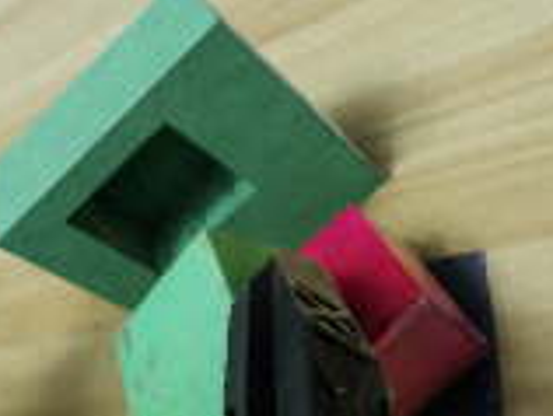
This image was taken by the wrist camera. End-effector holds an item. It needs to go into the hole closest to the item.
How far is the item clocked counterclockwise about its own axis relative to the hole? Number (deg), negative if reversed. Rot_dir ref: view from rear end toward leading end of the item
13
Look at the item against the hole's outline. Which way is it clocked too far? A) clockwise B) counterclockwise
B
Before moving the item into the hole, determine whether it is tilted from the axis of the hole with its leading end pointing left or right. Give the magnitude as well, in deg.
2° right
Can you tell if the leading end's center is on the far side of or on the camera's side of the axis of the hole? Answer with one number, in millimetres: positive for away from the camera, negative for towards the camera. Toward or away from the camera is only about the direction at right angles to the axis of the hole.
-6
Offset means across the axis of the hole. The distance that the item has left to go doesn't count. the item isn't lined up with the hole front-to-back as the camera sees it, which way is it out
forward, toward the camera
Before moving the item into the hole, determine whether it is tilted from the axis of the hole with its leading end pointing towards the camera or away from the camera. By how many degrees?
4° towards
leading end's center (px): x=219, y=297
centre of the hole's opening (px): x=164, y=204
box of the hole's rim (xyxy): [63, 120, 255, 276]
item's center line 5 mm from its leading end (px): x=225, y=313
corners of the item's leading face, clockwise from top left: x=203, y=224, x=320, y=260, x=232, y=356, x=112, y=336
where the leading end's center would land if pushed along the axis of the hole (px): x=171, y=186
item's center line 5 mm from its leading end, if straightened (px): x=226, y=312
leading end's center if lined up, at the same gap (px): x=210, y=318
